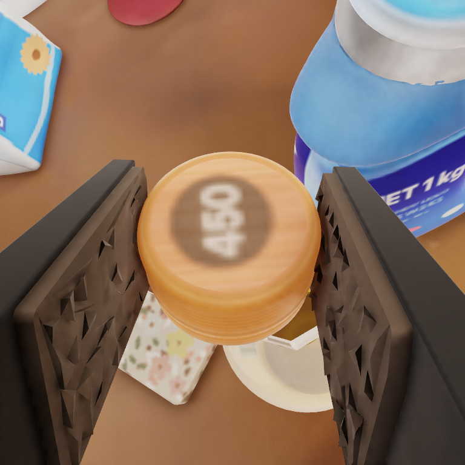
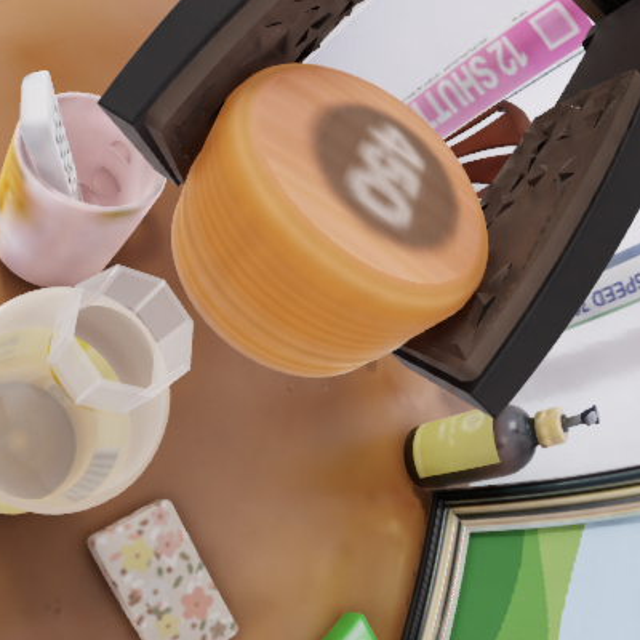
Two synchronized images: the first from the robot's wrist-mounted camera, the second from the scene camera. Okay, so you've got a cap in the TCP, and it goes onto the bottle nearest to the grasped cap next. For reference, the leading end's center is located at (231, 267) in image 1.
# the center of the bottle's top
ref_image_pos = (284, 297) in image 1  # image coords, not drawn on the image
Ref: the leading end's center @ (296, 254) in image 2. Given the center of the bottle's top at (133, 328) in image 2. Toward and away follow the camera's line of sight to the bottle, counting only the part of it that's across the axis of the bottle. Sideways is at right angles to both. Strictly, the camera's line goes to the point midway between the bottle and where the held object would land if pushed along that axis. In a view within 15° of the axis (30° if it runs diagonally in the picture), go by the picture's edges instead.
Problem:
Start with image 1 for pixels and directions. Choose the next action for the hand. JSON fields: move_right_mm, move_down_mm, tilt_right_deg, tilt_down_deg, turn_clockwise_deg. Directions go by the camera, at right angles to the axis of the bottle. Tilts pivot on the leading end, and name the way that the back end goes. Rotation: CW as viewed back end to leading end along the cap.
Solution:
{"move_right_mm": 6.6, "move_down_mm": -0.3, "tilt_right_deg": -11, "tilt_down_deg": 11, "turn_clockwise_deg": 0}
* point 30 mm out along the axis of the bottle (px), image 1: (269, 272)
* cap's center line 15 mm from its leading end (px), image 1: (229, 230)
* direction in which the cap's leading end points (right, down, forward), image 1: [0.02, 0.49, 0.87]
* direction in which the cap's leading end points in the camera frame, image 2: [-0.32, 0.29, 0.90]
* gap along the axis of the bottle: 38 mm
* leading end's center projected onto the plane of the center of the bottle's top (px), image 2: (161, 350)
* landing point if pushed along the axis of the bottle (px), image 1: (261, 299)

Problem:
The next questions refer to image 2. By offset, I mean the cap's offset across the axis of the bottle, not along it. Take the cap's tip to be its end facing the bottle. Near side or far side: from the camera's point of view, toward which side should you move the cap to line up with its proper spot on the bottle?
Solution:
Near side

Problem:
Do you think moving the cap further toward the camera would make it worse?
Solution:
No
